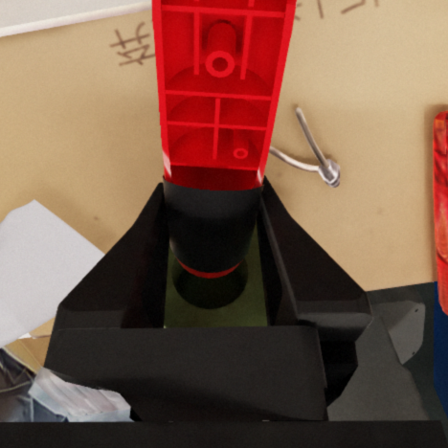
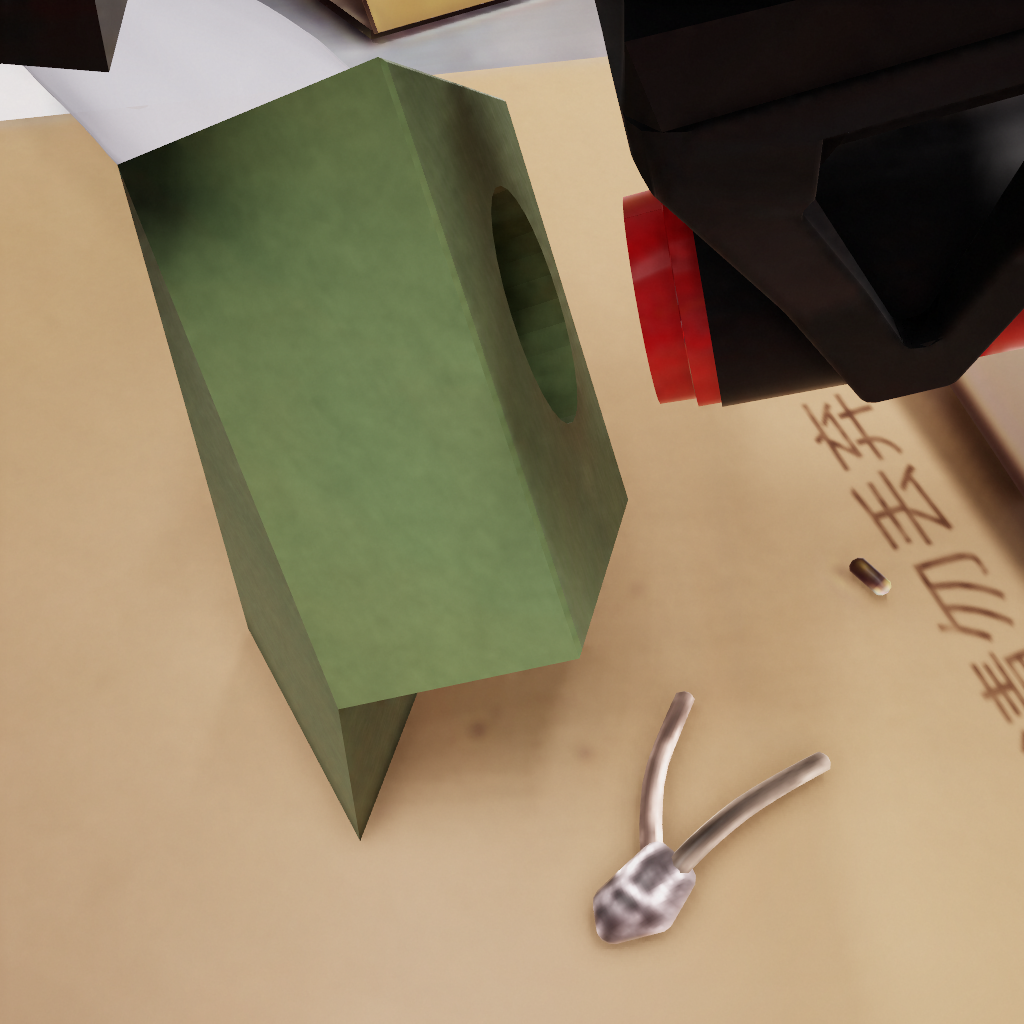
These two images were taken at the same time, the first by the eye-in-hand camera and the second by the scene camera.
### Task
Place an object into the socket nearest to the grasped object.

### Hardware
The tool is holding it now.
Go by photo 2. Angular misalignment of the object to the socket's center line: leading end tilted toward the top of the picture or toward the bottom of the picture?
Up
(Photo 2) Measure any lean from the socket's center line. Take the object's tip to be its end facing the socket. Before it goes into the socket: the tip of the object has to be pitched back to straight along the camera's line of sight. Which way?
Away from the lens
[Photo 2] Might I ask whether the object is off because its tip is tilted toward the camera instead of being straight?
Yes
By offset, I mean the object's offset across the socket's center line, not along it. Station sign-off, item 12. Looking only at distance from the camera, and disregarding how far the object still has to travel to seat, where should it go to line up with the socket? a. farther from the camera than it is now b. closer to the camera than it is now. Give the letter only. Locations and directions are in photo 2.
b
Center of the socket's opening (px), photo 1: (209, 271)
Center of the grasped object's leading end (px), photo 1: (209, 246)
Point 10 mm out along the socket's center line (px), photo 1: (209, 263)
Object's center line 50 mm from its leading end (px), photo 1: (213, 181)
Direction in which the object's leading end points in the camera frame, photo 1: [-0.03, 0.59, 0.80]
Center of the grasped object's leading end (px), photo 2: (643, 301)
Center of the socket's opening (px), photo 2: (537, 306)
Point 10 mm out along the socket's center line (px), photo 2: (594, 288)
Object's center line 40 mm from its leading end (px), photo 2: (891, 250)
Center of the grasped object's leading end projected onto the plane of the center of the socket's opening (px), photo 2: (550, 330)
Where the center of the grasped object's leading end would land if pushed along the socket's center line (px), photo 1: (209, 260)
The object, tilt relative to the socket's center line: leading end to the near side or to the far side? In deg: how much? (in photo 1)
Near side, 6°
